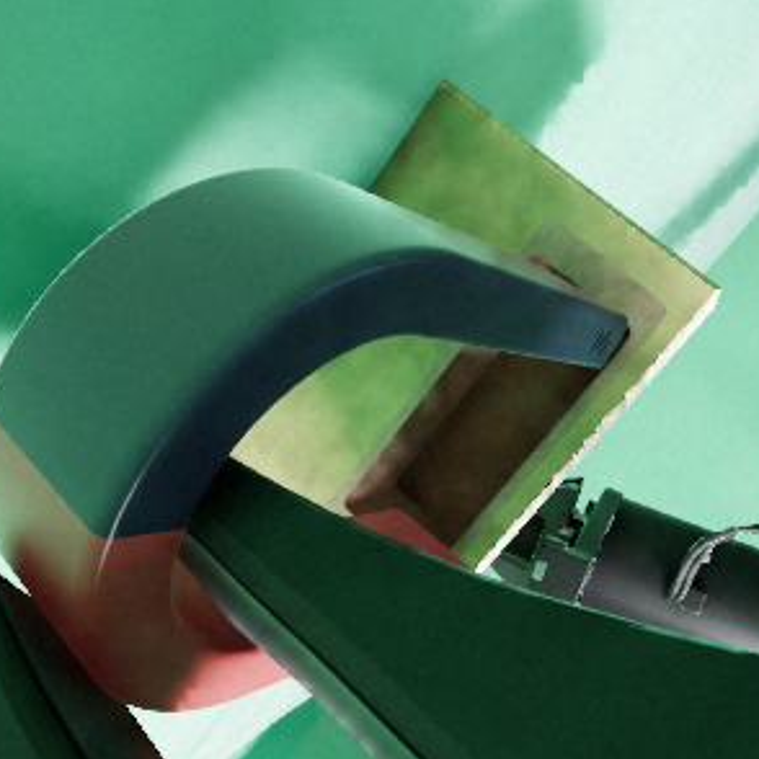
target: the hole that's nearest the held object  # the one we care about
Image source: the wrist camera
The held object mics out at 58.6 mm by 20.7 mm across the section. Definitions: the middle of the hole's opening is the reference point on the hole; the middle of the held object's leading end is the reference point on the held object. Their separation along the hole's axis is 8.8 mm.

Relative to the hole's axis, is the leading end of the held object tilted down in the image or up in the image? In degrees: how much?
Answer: Down, 3°
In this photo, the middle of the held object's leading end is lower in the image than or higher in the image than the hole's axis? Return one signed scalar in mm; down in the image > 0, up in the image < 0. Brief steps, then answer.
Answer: Leading end at x=491, y=444, hole at x=476, y=424
Gap along the axis ≈ 8.8 mm
Pushed straight in, it lands at x=503, y=439
Its miss has a component of 14.6 px down in the image
Scale that way ≈ 5.48 px/mm
Offset = 14.6 / 5.48 = 2.7 mm
So: 2.7
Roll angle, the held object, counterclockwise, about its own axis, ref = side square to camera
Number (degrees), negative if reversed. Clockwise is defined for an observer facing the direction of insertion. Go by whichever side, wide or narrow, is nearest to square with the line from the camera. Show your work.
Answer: Across its leading end, its midline runs from x=415, y=578 to x=581, y=289
Square to the camera, that would run from x=499, y=615 to x=484, y=272
So it's rolled about 36° clockwise
So: -36
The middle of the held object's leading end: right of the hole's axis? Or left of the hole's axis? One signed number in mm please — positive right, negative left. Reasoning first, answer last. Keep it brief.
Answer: Leading end at x=491, y=444, hole at x=476, y=424
Gap along the axis ≈ 8.8 mm
Pushed straight in, it lands at x=503, y=439
Its miss has a component of 27.1 px right
Scale that way ≈ 5.35 px/mm
Offset = 27.1 / 5.35 = 5.1 mm
So: 5.1
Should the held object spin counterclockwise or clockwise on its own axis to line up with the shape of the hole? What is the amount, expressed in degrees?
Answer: Clockwise, 8°
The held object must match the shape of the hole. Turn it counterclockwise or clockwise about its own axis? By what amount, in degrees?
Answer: Clockwise, 8°
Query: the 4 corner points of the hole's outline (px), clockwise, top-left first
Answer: x=535, y=252, x=635, y=331, x=423, y=581, x=341, y=504
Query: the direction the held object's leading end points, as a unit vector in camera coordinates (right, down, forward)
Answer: [0.55, -0.03, 0.83]
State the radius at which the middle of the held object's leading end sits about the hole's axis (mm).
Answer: 5.7 mm
